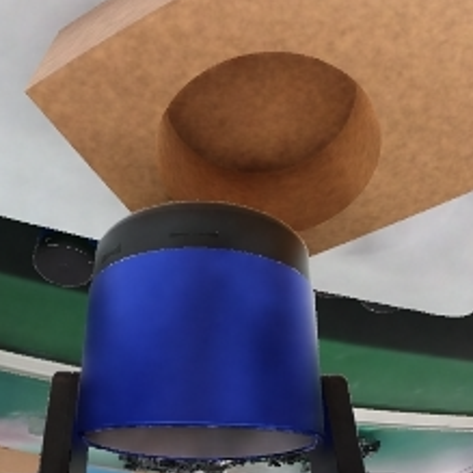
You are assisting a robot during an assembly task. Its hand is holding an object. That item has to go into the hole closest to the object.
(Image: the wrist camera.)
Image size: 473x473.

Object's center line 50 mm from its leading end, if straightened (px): (202, 413)

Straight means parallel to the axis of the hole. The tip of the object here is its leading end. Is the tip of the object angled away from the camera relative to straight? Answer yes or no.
no
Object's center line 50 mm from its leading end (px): (200, 431)
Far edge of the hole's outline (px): (269, 237)
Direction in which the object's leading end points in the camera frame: [-0.03, -0.85, 0.53]

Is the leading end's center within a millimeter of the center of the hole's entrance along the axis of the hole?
No
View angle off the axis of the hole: 37°
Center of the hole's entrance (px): (269, 156)

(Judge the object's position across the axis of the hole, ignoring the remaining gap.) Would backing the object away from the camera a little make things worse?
Yes

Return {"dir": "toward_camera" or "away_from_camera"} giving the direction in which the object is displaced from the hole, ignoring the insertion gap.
{"dir": "away_from_camera"}
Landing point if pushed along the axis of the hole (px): (202, 217)
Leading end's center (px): (202, 250)
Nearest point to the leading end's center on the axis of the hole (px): (274, 187)

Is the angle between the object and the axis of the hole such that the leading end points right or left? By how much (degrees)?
Right, 2°

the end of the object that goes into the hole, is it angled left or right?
right
